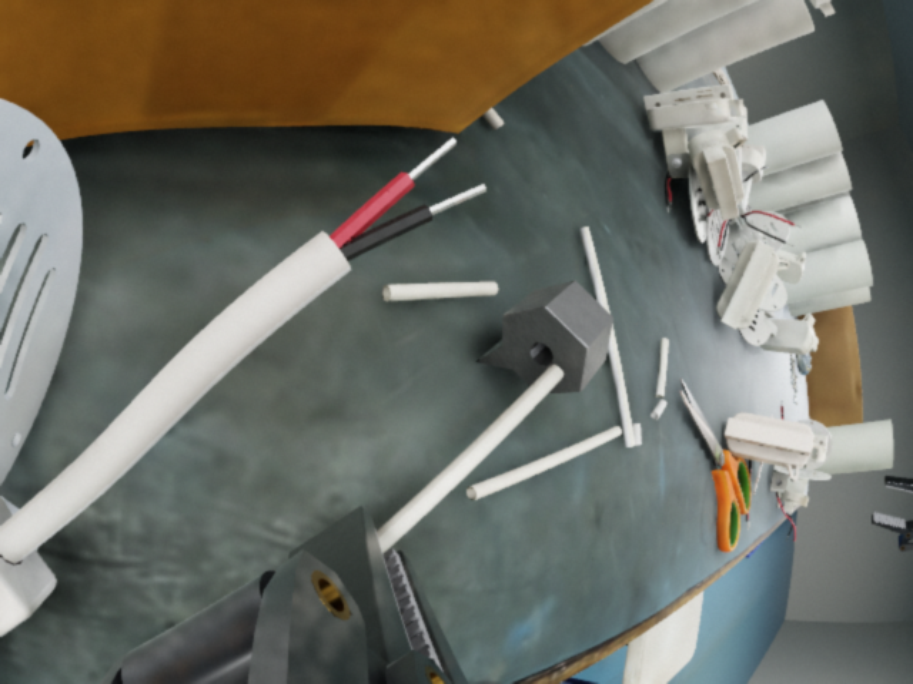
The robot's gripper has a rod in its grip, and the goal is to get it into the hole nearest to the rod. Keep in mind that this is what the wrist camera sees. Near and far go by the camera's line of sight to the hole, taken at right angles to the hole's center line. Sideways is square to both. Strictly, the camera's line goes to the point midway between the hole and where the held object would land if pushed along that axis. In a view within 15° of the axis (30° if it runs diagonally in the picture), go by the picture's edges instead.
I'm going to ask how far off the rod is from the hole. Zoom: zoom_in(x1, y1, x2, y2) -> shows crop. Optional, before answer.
zoom_in(470, 290, 620, 440)
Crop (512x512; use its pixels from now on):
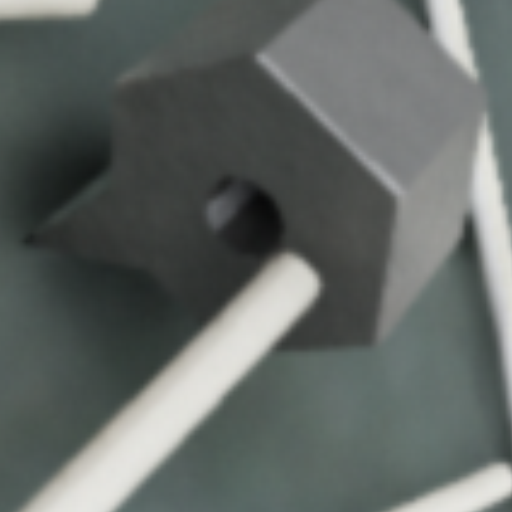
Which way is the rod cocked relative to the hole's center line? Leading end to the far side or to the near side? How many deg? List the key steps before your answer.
Leading end at (296, 275)
20 mm back along its center line: (160, 417)
If it were straight, that would be at (181, 402)
The difference has a component of 28.8 px to the far side
At about 7.42 px/mm, that's 28.8 / 7.42 = 3.9 mm
Its back end leans asin(3.9 / 20) = 11° that way, so its leading end points to the near side
So: 11 degrees to the near side
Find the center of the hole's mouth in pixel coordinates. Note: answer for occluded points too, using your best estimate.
(243, 217)
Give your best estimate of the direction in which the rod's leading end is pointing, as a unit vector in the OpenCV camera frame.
[0.69, -0.56, 0.46]
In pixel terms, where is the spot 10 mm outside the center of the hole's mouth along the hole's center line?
(188, 273)
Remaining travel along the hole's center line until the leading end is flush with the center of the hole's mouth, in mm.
1.4 mm
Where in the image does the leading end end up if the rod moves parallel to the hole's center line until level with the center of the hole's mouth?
(303, 267)
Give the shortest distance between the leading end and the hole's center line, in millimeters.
7.3
